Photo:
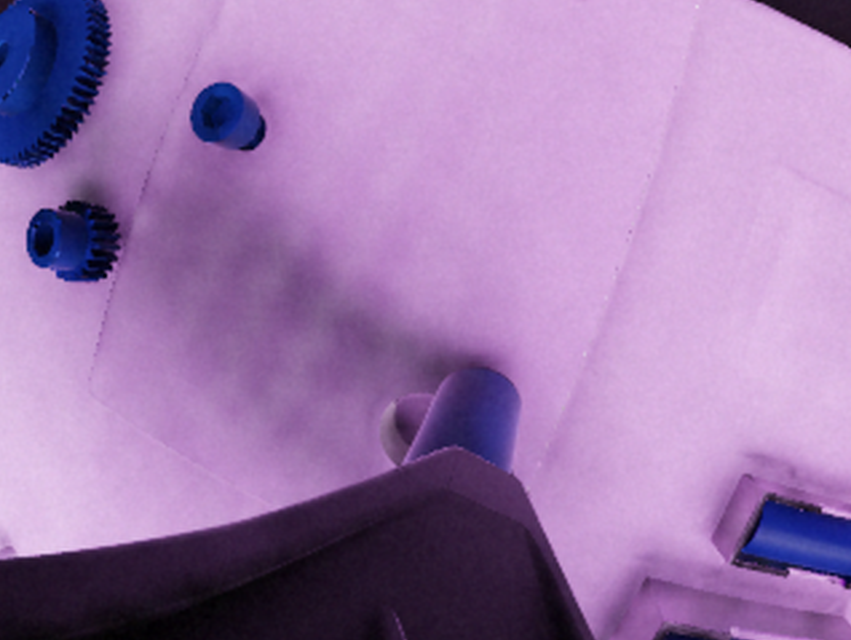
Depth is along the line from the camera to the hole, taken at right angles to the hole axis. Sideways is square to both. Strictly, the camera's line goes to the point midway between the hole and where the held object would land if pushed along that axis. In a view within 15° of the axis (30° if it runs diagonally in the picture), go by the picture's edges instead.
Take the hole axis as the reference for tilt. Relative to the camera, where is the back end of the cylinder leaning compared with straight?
Away from the camera
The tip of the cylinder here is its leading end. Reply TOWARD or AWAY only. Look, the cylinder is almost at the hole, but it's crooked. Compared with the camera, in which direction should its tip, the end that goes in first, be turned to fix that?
AWAY
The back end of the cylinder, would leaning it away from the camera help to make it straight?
No
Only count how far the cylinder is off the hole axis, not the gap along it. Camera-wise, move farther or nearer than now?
Farther
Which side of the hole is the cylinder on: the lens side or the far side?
the lens side
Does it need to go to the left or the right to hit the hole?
left
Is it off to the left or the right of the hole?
right
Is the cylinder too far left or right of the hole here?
right
